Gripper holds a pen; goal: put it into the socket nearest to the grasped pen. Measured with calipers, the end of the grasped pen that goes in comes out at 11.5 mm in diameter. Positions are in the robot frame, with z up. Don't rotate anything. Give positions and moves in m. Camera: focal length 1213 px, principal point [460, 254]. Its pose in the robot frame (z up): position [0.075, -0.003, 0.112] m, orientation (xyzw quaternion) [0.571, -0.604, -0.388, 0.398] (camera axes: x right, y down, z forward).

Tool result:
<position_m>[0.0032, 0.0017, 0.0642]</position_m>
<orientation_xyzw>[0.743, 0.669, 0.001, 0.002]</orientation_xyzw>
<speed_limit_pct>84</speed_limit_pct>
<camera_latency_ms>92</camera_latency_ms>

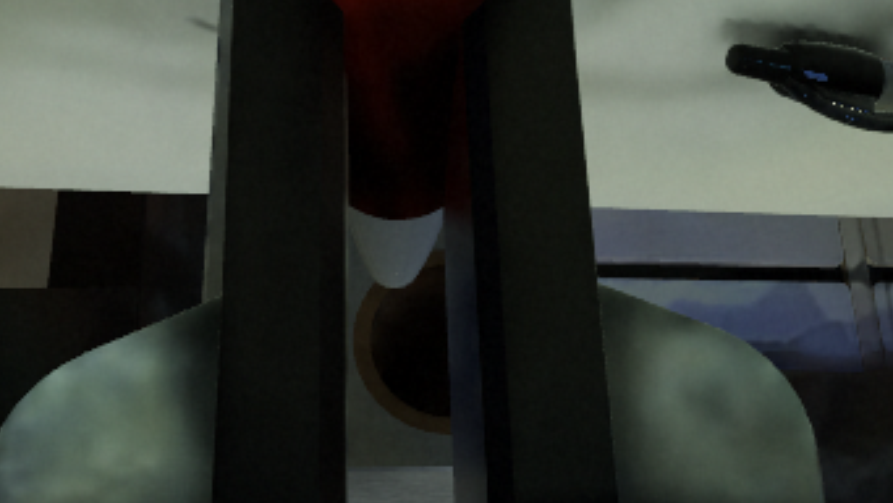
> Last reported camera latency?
92 ms
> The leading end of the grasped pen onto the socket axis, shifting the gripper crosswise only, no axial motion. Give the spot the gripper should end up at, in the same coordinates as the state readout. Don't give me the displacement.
[0.0026, -0.0046, 0.0627]
